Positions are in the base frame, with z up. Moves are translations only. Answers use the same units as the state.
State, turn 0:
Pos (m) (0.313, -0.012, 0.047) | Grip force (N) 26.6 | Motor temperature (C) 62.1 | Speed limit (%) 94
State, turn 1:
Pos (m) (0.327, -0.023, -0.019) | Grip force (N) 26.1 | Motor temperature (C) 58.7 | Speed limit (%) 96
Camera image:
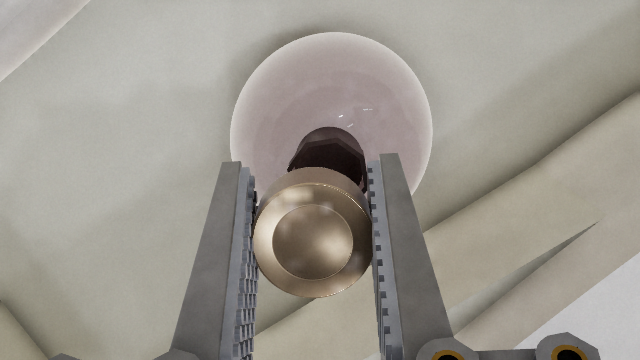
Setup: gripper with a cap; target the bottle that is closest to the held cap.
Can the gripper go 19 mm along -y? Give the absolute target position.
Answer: (0.327, -0.042, -0.019)
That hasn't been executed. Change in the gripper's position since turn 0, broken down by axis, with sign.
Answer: (0.014, -0.011, -0.066)
